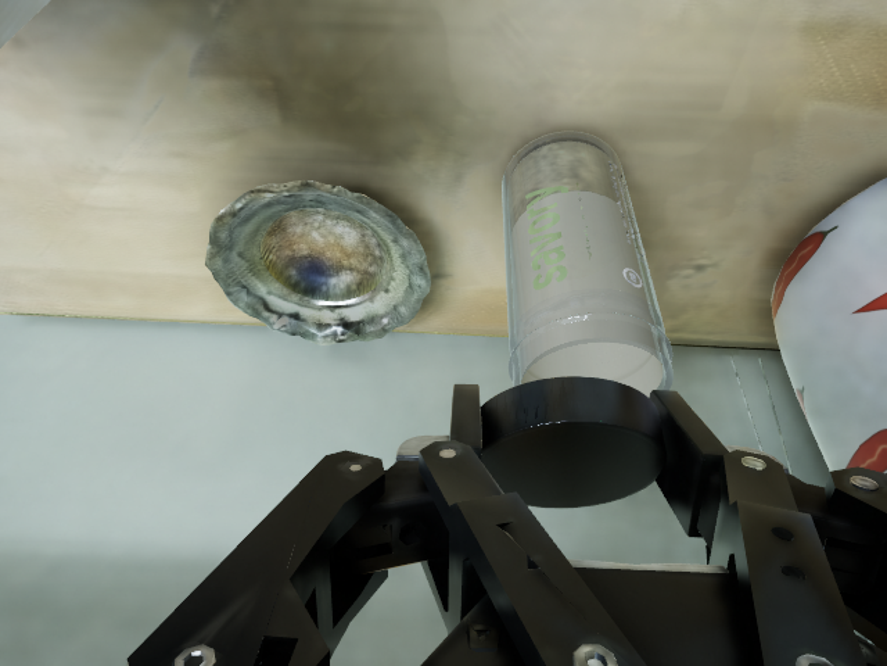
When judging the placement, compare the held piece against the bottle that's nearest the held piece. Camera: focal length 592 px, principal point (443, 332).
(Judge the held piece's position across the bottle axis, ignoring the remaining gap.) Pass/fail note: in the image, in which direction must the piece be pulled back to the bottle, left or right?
Right
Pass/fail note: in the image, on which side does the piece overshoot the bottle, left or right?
Left
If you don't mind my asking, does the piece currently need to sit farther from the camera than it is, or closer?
farther
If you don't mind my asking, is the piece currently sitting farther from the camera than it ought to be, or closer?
closer
